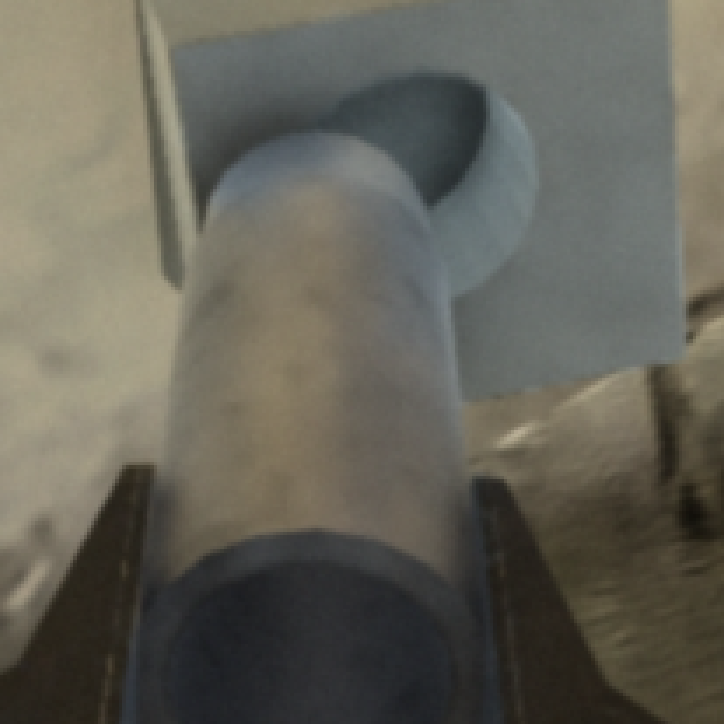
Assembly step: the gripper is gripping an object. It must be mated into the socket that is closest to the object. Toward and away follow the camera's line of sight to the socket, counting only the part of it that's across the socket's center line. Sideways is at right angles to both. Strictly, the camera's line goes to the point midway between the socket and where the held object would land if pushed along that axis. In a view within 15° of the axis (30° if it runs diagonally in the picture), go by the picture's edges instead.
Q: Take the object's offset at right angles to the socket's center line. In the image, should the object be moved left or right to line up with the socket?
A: Right
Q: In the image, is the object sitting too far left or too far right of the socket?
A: Left
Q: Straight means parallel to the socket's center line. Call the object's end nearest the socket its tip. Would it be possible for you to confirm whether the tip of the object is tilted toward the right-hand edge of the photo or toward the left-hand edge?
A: It is tilted toward the right-hand edge.
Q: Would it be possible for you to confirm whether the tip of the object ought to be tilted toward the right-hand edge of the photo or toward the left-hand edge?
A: It ought to be tilted toward the left-hand edge.
